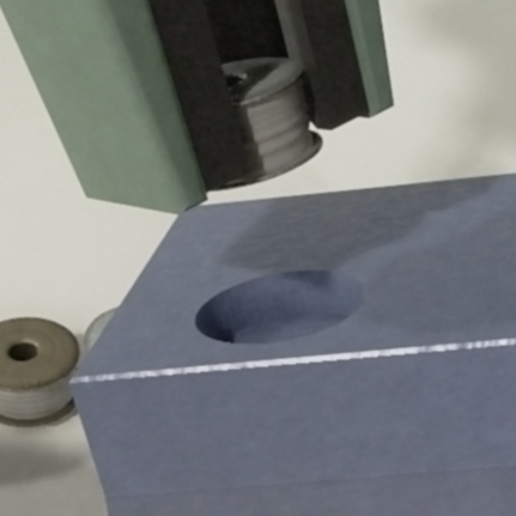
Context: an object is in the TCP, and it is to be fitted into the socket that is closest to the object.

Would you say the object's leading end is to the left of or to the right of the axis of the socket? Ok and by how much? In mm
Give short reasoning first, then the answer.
Leading end at (247, 165), socket at (280, 305)
Gap along the axis ≈ 20.4 mm
Pushed straight in, it lands at (276, 301)
Its miss has a component of 2.6 px left
Scale that way ≈ 6.9 px/mm
Offset = 2.6 / 6.9 = 0.4 mm
Answer: 0.4 mm left
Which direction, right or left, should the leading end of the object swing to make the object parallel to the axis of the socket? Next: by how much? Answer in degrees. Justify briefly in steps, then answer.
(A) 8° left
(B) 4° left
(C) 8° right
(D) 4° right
Leading end at (247, 165)
10 mm back along its center line: (226, 93)
If it were straight, that would be at (231, 92)
The difference has a component of 5.2 px left
At about 7.51 px/mm, that's 5.2 / 7.51 = 0.7 mm
Its tail end leans asin(0.7 / 10) = 4° that way, so its leading end points right
Answer: B
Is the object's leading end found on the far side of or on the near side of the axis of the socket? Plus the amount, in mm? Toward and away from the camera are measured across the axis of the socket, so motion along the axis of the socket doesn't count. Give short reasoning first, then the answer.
Leading end at (247, 165), socket at (280, 305)
Gap along the axis ≈ 20.4 mm
Pushed straight in, it lands at (276, 301)
Its miss has a component of 4.7 px to the far side
Scale that way ≈ 2.67 px/mm
Offset = 4.7 / 2.67 = 1.8 mm
Answer: 1.8 mm to the far side
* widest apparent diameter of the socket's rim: 173 px
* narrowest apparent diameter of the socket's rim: 67 px
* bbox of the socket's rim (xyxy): [195, 270, 365, 344]
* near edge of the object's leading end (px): (252, 189)
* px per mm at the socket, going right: 6.9
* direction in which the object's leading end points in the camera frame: [0.19, 0.82, 0.54]
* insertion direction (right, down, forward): [0.12, 0.84, 0.54]
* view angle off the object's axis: 73°
